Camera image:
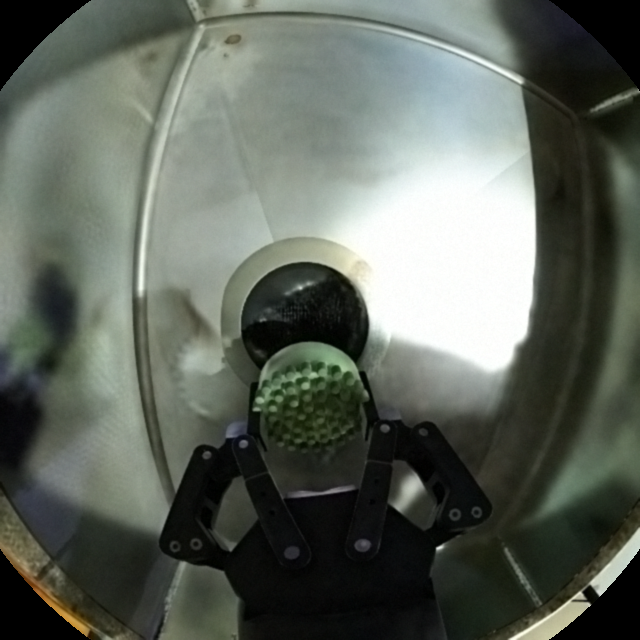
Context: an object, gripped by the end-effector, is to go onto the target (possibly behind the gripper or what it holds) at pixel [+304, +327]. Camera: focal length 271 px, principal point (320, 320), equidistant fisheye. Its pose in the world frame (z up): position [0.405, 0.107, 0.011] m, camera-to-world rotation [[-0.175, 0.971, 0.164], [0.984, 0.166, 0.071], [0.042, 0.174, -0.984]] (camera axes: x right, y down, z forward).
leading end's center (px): (309, 381)
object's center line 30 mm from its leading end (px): (311, 414)
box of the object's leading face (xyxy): [262, 340, 355, 414]
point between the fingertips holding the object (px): (308, 382)
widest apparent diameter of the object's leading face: 93 px
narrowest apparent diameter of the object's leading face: 74 px
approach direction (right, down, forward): [-0.04, -0.17, 0.98]
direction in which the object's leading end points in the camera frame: [-0.07, -0.41, 0.91]

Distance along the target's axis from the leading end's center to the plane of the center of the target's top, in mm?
Hard to tell from nearly end-on: probably 0 to 17 mm. A look from the side would help.
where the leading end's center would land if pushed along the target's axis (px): (309, 375)
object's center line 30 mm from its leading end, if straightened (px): (309, 403)

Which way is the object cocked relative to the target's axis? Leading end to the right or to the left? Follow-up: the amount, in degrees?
left, 2 deg

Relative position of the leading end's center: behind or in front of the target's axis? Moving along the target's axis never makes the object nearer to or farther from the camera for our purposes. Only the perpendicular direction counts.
behind

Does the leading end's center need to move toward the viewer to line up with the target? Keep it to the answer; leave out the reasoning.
yes

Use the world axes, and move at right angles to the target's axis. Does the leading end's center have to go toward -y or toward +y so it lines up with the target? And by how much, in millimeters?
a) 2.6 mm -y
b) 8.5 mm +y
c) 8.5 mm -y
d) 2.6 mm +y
c

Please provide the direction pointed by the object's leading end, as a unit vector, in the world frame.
[-0.24, -0.08, -0.97]

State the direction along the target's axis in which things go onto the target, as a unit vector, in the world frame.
[0.00, 0.00, -1.00]

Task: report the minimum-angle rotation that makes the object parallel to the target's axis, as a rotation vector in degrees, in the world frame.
[4, -14, 0]

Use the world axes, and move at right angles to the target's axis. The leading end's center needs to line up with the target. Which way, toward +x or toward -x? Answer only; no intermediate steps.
-x

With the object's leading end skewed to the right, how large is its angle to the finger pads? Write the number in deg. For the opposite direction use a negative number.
1

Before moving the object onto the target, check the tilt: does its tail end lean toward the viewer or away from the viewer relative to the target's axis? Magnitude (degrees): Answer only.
away, 14 deg

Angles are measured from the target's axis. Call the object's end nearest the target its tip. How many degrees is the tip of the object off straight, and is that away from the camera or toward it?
14°, toward the camera
